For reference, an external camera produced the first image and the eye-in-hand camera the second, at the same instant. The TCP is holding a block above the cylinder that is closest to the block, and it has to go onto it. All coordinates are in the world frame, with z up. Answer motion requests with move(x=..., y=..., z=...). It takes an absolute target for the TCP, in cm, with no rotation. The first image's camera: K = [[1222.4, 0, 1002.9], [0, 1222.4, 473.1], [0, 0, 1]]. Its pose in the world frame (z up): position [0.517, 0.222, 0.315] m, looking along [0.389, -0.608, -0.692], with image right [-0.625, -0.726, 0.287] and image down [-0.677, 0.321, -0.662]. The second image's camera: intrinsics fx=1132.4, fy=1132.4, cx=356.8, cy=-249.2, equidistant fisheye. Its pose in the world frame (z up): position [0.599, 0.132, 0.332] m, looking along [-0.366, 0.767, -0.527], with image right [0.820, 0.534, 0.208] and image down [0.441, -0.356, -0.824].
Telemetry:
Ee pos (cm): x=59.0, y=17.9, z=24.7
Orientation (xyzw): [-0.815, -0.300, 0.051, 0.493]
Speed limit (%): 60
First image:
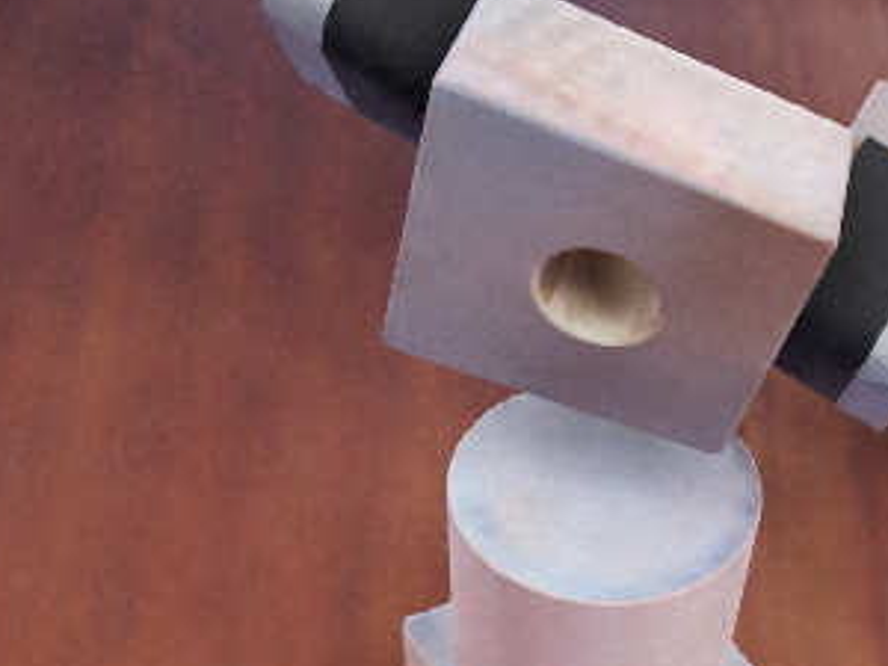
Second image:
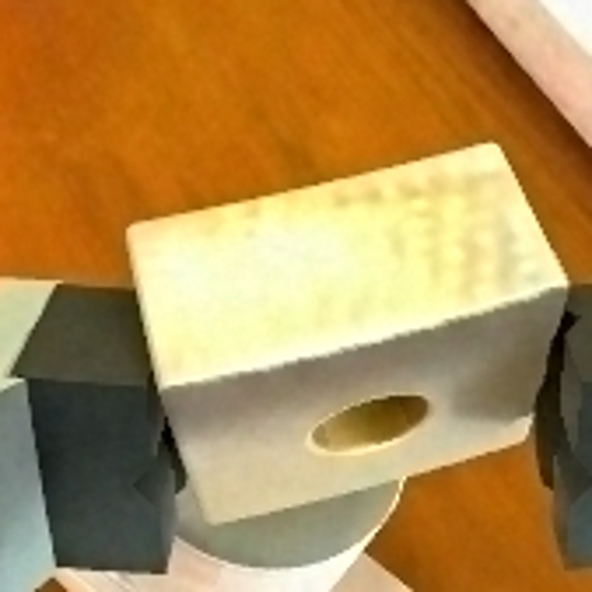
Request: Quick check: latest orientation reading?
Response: [-0.815, -0.300, 0.051, 0.493]
